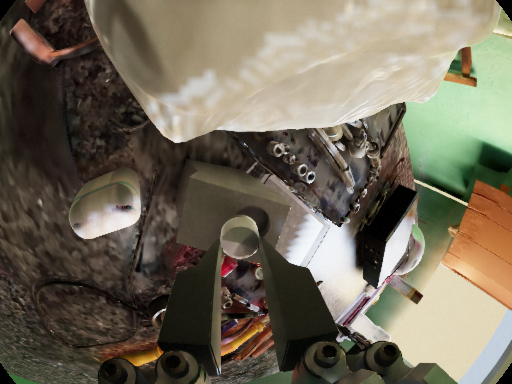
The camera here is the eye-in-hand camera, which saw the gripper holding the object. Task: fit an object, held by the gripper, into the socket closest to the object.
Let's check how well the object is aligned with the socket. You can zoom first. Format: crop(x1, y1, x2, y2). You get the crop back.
crop(180, 160, 300, 280)
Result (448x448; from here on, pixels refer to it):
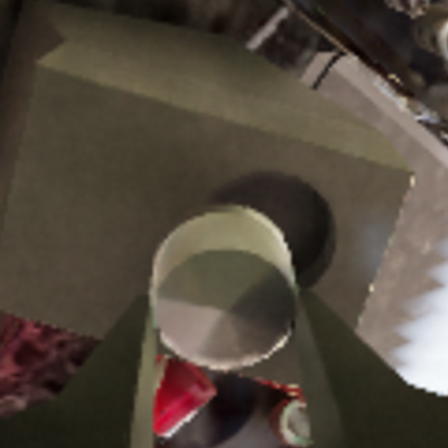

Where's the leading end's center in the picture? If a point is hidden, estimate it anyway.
(221,263)

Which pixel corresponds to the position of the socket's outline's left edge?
(193,246)

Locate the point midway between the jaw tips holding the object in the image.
(223,295)

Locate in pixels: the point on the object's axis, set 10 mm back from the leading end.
(224,301)

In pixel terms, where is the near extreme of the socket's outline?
(259,171)

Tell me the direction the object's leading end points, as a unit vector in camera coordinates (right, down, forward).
[-0.10, -0.30, 0.95]

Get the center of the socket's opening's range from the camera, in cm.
12.6 cm

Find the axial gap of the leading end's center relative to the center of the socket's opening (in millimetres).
18.5 mm

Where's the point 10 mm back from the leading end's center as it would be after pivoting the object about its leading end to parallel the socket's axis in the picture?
(222,296)

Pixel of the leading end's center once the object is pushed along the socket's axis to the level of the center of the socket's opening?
(220,216)

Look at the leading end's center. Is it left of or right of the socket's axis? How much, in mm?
left, 6.7 mm

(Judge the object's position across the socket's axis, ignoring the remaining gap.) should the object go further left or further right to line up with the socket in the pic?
further right

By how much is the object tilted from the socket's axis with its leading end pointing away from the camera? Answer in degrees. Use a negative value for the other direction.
-4

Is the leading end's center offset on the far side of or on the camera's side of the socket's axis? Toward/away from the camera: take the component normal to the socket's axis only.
camera's side
